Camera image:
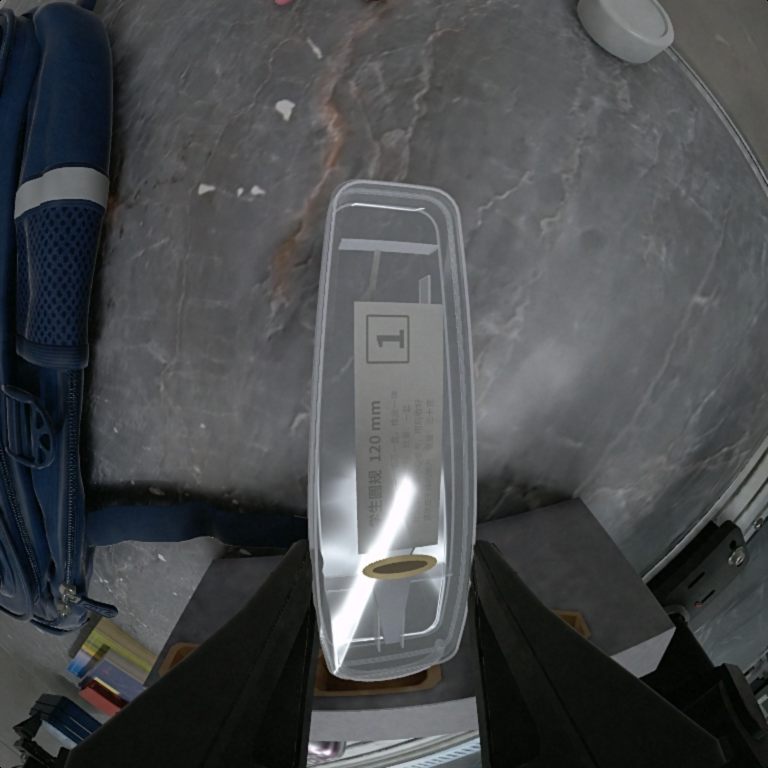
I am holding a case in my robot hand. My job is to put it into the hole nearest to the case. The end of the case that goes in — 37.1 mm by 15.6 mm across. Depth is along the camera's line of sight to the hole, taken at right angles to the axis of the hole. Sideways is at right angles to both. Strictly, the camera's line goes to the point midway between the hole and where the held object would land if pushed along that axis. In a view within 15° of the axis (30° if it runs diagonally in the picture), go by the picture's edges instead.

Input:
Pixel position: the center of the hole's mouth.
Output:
(369, 669)
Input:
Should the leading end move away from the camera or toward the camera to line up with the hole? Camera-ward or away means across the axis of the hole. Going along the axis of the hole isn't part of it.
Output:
Away
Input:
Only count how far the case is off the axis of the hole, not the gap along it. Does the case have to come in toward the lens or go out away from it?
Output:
out
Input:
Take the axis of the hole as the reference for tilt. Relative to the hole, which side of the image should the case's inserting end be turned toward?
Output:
Right
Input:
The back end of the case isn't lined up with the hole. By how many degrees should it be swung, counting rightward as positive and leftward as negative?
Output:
-15.5°
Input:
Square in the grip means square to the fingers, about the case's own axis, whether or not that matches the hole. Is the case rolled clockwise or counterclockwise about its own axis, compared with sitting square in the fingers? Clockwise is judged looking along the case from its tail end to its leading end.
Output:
Counterclockwise
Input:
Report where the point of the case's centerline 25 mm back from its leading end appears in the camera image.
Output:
(391, 624)
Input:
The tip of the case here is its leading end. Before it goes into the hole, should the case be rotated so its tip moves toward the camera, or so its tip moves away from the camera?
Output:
It should be rotated so its tip moves away from the camera.
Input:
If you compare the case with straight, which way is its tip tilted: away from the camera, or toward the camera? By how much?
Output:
Toward the camera, 5.1 degrees
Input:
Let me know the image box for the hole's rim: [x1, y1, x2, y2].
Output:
[312, 643, 427, 691]
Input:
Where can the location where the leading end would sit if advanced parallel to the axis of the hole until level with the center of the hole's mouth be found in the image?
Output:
(392, 679)
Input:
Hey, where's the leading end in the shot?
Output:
(390, 676)
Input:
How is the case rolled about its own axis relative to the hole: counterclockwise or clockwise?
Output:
Counterclockwise
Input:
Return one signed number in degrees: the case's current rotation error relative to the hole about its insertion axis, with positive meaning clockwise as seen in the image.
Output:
-15.3
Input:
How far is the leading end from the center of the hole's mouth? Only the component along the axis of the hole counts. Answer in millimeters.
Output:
2.7 mm
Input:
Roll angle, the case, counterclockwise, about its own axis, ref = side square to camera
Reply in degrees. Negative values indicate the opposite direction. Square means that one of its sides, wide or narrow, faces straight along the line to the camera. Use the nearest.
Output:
14.4
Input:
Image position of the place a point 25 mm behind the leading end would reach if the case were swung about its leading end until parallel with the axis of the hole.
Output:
(372, 636)
